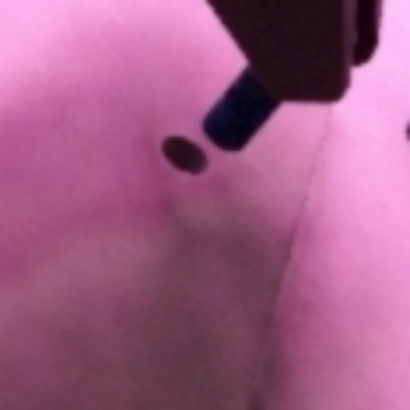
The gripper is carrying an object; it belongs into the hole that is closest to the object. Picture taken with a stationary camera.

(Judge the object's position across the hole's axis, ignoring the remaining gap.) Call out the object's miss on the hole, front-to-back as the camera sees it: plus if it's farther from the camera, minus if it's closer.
-3.0 mm
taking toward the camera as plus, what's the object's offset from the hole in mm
+3.0 mm
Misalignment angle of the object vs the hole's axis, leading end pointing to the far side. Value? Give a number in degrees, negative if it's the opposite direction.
+2
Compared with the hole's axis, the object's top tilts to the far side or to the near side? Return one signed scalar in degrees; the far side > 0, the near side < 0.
-2
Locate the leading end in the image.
(222, 133)
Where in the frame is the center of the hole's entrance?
(185, 154)
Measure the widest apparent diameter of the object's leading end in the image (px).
50
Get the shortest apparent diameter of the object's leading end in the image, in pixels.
28
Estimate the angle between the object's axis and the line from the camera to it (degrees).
56
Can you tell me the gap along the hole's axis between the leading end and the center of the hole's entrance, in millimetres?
9.3
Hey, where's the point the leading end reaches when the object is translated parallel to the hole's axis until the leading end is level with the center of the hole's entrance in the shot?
(197, 174)
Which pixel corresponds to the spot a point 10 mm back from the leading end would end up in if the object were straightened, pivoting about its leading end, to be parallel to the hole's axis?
(250, 87)
